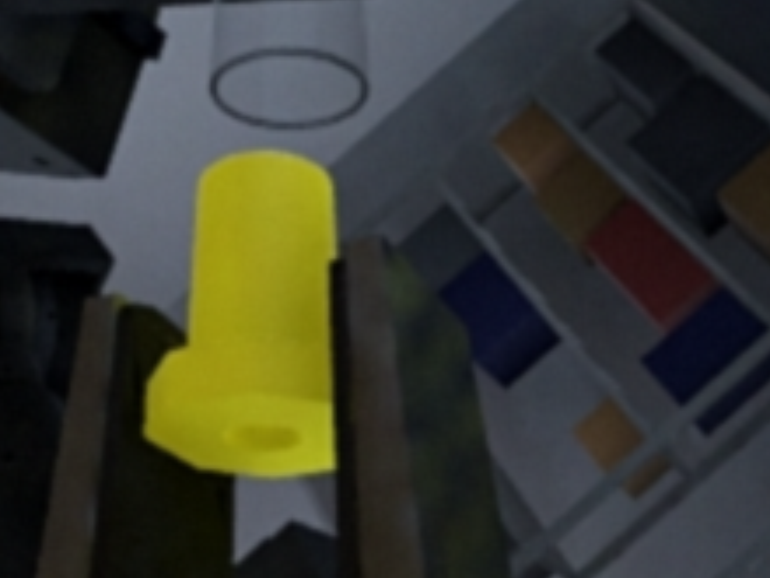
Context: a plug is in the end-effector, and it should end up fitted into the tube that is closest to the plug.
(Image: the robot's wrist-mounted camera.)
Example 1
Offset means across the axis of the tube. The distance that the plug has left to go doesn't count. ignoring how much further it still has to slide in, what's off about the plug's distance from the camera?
it's too far

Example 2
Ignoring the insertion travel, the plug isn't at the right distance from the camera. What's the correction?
Bring it closer to the camera.

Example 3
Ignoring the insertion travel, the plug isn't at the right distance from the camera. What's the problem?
It's too far from the camera.

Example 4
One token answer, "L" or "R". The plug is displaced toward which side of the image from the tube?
L

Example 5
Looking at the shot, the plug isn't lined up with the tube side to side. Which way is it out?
Left

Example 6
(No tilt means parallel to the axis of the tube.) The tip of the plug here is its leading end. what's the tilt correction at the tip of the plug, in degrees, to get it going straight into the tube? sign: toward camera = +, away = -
+6°

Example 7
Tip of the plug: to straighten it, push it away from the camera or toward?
Toward

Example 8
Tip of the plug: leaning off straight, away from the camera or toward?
Away
